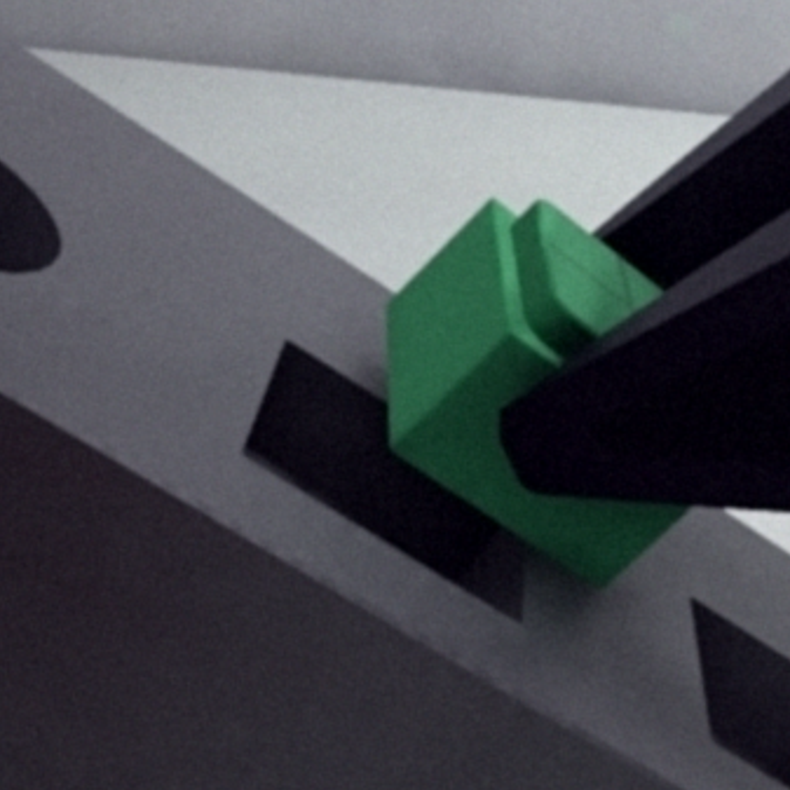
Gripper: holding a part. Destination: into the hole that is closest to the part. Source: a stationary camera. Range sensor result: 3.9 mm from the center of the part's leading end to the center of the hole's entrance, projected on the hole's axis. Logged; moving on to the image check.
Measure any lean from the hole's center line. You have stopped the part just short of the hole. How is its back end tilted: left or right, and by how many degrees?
Right, 8°

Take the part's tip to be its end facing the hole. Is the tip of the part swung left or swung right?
It's swung left.

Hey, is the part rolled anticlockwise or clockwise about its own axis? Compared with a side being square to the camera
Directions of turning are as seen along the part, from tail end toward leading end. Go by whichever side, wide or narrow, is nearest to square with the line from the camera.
Anticlockwise

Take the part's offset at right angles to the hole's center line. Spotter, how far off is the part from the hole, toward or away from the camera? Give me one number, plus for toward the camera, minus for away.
-15 mm

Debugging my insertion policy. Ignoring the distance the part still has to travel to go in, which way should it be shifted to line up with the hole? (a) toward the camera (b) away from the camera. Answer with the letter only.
a

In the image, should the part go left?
Yes

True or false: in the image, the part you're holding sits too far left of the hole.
False

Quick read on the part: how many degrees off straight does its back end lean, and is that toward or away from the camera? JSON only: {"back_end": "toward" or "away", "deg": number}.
{"back_end": "toward", "deg": 3}

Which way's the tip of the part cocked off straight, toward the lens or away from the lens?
Away

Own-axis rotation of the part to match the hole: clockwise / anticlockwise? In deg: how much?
11° clockwise

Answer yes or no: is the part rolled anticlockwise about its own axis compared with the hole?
Yes
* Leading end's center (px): (491, 444)
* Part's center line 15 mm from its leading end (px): (578, 360)
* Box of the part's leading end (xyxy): [384, 302, 603, 592]
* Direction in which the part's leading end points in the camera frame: [-0.70, 0.64, 0.30]
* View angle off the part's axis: 67°
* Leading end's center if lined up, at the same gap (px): (417, 447)
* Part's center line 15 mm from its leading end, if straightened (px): (566, 346)
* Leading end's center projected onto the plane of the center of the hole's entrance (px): (472, 468)
